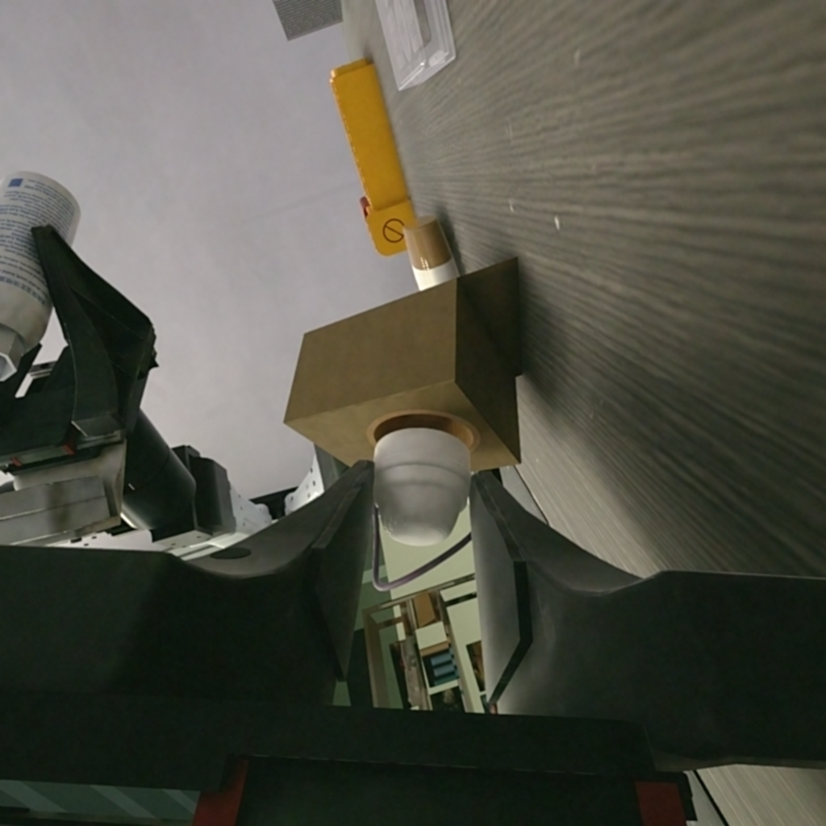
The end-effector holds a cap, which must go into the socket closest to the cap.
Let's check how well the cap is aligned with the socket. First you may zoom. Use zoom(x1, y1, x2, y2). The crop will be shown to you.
zoom(270, 400, 510, 640)
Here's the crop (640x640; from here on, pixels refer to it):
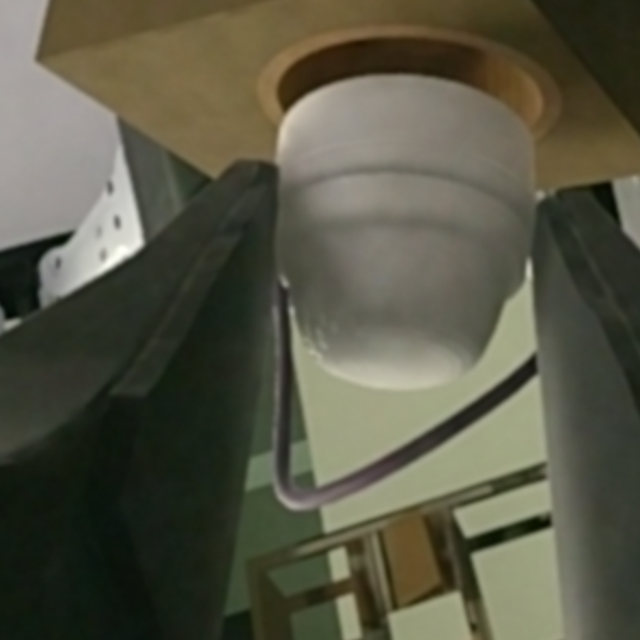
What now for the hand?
Swing the cap's back end 7° away from the camera, pivoting on its leading end. Move the cap 3.5 mm away from the camera. Then push it straight in.
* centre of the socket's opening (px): (408, 103)
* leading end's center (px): (406, 146)
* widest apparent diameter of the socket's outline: 266 px
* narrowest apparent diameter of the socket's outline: 122 px
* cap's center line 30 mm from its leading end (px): (392, 363)
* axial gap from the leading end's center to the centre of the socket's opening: 8.3 mm
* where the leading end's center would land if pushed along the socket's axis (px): (409, 91)
